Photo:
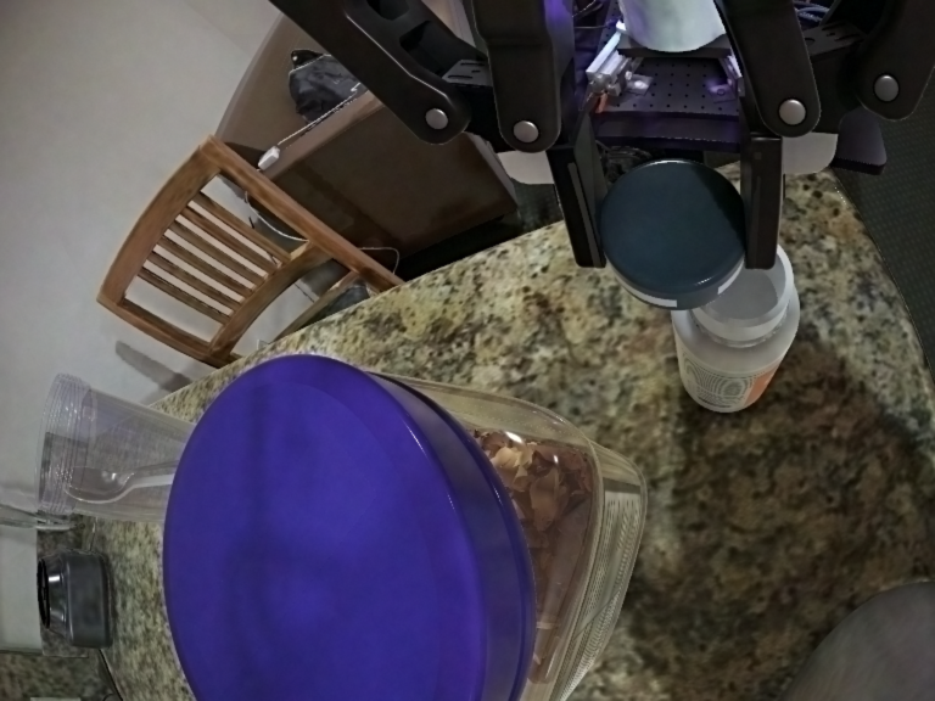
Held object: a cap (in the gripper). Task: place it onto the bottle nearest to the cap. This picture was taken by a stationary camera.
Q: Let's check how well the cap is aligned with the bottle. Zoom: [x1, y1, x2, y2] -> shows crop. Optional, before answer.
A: [490, 80, 880, 470]
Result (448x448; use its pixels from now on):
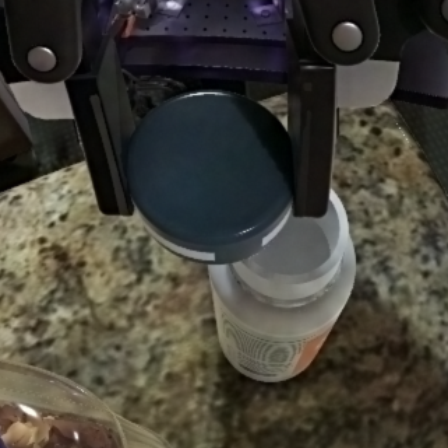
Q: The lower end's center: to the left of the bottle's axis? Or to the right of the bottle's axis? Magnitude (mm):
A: 19 mm left
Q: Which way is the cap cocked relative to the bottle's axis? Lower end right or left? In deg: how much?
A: 2° left
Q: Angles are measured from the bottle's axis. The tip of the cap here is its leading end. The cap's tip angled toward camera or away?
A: away
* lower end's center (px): x=213, y=187
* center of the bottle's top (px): x=287, y=222
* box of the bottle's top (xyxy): [225, 167, 348, 284]
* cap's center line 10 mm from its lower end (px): x=210, y=166
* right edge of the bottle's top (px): x=348, y=225
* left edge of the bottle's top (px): x=224, y=220
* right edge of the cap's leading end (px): x=293, y=190
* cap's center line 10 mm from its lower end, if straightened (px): x=209, y=164
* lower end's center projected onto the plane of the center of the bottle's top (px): x=220, y=235
